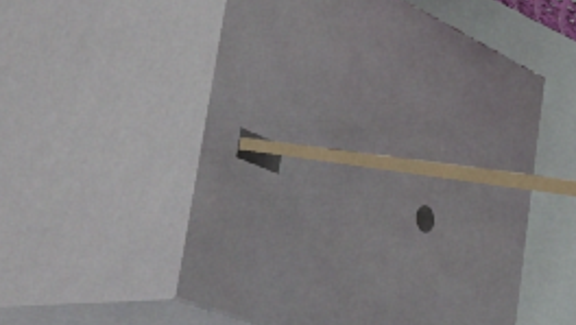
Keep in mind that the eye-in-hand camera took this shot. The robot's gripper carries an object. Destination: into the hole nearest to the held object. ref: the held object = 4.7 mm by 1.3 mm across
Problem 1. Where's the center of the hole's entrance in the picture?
[259, 151]
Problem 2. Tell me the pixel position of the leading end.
[249, 144]
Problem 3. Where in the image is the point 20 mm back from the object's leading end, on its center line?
[356, 158]
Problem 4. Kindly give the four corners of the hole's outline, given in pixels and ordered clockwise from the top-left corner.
[240, 127], [283, 145], [278, 174], [236, 157]
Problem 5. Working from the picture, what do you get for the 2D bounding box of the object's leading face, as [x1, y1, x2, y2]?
[232, 136, 266, 151]
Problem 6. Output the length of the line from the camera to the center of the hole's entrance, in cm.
20.3 cm
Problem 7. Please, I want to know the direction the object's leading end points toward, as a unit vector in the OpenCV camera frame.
[-0.66, -0.11, 0.74]
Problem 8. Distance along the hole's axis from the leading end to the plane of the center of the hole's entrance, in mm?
6 mm
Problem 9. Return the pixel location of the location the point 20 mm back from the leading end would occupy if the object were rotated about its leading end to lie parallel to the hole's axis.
[377, 127]
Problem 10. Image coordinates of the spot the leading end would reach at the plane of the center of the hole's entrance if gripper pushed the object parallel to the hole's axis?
[216, 148]
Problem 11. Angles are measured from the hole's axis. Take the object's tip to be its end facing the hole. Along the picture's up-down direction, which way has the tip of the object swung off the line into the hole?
Upward
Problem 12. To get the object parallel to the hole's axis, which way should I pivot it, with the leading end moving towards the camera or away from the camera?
Towards
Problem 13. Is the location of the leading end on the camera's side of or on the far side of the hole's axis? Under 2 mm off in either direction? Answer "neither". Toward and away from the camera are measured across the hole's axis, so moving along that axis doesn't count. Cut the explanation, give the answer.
Camera's side
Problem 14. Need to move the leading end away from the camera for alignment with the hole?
Yes
